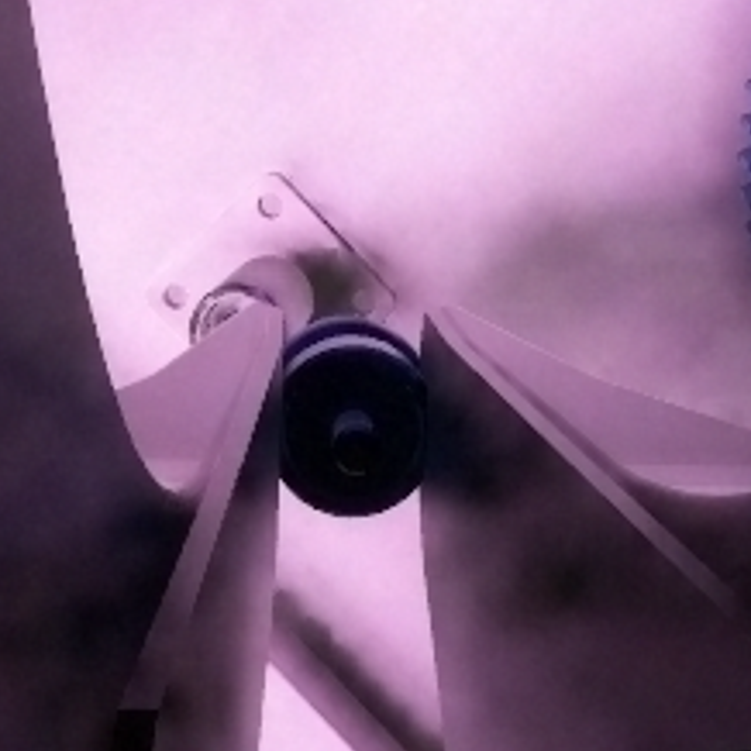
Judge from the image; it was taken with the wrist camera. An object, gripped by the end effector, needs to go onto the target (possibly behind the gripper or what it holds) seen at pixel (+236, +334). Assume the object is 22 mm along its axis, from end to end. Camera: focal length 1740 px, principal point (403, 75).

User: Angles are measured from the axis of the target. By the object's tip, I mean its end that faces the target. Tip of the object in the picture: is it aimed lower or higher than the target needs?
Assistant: lower

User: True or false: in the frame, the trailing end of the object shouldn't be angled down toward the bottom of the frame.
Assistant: False

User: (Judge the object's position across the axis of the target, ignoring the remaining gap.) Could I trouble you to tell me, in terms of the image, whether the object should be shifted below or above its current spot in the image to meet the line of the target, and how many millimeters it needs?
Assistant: Above, 4.3 mm

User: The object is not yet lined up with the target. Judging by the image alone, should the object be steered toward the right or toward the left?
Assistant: Toward the left

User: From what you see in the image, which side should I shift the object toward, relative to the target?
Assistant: The left

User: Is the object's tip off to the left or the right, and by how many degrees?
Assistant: The left, 10°
